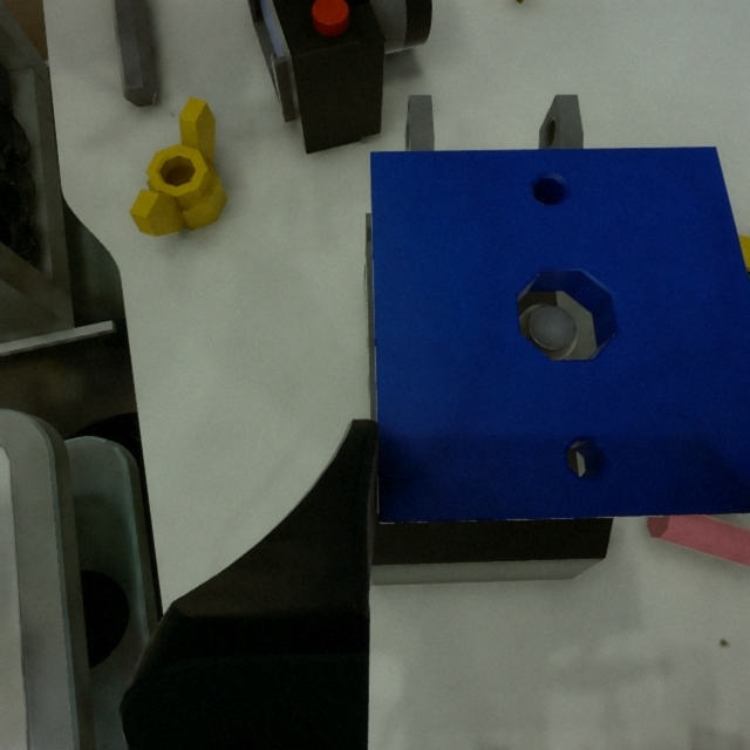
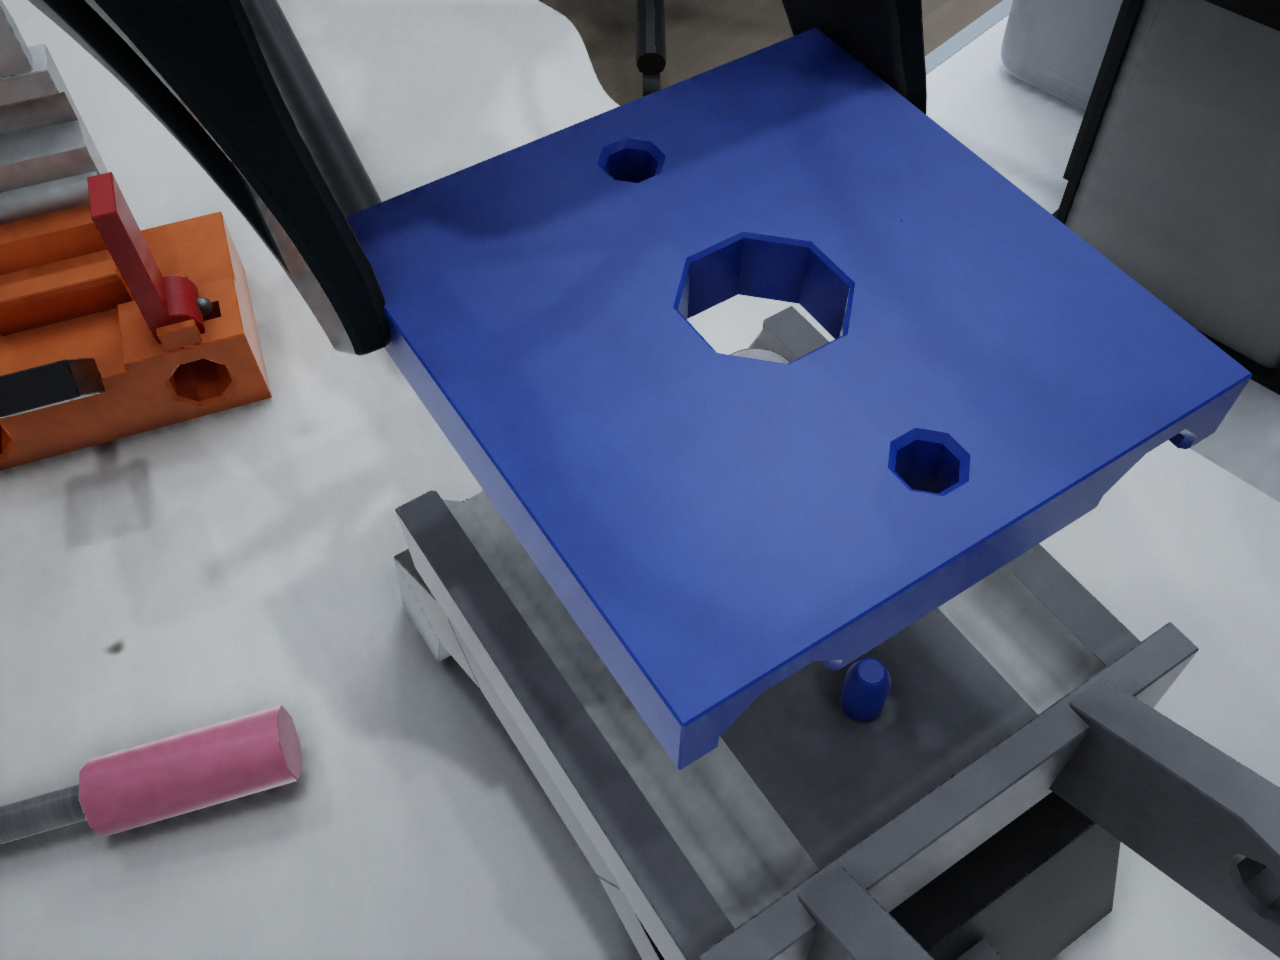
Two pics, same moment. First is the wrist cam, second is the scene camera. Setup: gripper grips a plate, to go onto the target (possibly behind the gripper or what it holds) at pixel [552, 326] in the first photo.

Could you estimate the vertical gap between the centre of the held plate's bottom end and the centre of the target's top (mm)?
1.8
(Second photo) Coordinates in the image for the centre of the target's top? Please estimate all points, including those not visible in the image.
(757, 378)
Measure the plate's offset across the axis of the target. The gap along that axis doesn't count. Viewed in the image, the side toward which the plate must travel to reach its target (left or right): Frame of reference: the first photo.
Right
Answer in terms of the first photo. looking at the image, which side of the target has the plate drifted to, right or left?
left
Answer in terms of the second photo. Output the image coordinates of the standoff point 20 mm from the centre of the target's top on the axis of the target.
(766, 275)
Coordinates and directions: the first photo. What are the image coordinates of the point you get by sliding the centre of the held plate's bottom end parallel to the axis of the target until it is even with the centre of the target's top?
(547, 334)
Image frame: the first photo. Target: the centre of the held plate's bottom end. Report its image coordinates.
(549, 332)
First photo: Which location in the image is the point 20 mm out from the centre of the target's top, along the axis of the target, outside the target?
(584, 294)
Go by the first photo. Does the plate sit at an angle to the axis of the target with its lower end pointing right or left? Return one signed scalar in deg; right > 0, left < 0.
+1
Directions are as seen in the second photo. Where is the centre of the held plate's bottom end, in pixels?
(757, 356)
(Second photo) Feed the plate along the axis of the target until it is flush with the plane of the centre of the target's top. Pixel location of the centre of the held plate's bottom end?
(756, 364)
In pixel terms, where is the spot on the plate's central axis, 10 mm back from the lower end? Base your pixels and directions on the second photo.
(763, 307)
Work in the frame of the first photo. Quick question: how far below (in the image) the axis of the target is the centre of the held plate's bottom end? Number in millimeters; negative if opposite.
+2.3
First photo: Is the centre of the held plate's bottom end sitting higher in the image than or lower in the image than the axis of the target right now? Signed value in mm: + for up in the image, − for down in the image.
-2.3
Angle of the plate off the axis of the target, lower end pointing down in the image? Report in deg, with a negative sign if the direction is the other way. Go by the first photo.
+1
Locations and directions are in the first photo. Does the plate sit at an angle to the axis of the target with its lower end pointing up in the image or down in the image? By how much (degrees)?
1° down
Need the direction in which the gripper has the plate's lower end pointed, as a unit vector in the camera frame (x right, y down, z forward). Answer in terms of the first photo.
[-0.01, 0.28, 0.96]
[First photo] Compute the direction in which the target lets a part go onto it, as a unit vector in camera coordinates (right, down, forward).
[-0.03, 0.26, 0.97]
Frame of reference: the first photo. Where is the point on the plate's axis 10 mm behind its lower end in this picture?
(563, 317)
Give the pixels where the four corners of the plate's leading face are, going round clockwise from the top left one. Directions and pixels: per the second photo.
(341, 286), (807, 89), (1215, 432), (679, 772)
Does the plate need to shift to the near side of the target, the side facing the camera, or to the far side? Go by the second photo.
near
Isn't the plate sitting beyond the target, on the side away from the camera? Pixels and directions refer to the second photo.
Yes
